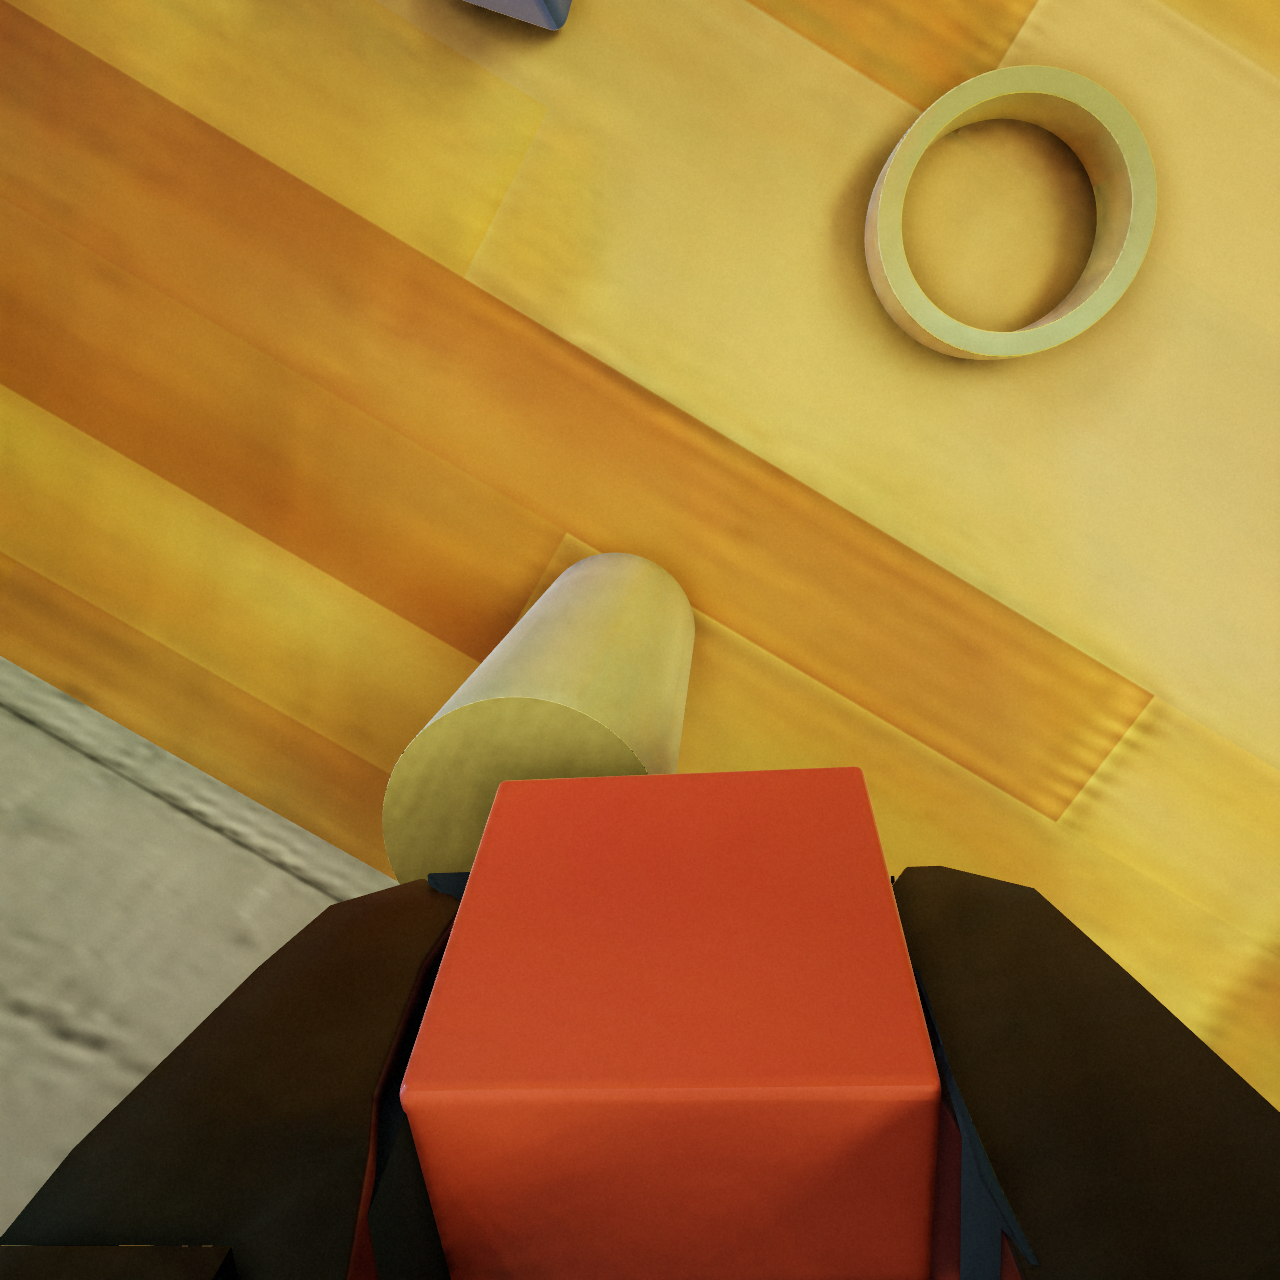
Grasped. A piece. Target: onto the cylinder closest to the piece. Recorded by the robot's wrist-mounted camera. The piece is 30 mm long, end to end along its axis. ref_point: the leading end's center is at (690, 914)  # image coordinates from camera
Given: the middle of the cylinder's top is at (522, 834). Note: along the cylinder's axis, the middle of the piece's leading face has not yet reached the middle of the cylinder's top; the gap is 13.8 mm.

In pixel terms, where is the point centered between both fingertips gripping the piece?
(691, 1001)

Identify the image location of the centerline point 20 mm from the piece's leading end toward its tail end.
(685, 1112)

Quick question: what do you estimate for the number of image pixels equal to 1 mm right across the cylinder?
9.9

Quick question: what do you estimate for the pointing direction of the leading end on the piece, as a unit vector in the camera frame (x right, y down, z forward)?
[0.06, -0.43, 0.90]

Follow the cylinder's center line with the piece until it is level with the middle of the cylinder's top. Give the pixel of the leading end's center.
(695, 843)

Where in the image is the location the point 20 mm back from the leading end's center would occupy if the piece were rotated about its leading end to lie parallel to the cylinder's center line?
(679, 1066)

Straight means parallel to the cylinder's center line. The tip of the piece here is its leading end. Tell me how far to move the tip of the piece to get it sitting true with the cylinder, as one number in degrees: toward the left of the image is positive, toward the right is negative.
-4°

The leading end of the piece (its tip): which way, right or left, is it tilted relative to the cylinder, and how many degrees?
Left, 4°

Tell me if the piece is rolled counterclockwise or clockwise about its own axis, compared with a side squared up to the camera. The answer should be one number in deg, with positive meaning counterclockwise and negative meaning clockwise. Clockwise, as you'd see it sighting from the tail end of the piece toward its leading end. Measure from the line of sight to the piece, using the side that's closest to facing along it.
5

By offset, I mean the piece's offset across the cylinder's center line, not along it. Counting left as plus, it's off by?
-17 mm

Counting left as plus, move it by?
17 mm

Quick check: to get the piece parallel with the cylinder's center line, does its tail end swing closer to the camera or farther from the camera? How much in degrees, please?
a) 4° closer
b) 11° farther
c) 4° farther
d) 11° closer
d

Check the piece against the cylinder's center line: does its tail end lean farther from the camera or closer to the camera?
Farther
